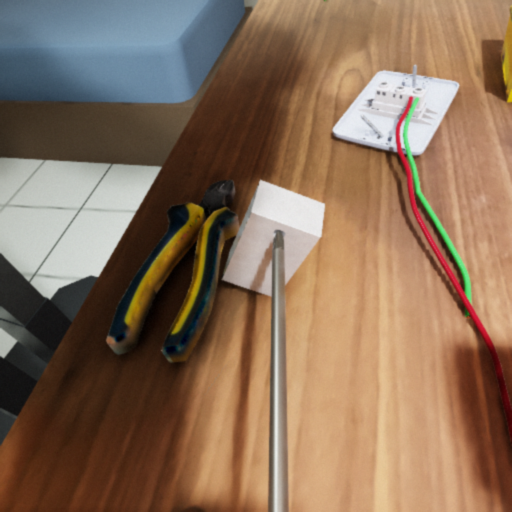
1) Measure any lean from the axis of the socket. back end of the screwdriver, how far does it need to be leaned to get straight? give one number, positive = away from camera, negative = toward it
+7.7°
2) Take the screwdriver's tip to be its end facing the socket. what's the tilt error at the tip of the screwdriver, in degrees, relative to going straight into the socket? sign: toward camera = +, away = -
-7.7°
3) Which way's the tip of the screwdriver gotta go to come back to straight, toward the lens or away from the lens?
Toward
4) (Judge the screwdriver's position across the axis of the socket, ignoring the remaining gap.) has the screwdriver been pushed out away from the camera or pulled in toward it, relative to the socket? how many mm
pulled in toward the camera, 5.2 mm
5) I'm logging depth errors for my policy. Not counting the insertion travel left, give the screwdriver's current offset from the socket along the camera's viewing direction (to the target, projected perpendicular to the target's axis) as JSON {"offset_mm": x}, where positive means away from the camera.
{"offset_mm": -5.2}
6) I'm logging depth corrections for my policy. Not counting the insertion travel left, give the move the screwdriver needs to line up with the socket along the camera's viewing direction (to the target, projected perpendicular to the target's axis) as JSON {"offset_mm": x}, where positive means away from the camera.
{"offset_mm": 5.2}
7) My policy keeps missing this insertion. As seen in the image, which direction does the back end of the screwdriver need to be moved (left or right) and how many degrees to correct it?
Left, 7.6 degrees
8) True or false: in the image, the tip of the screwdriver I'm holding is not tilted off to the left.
False
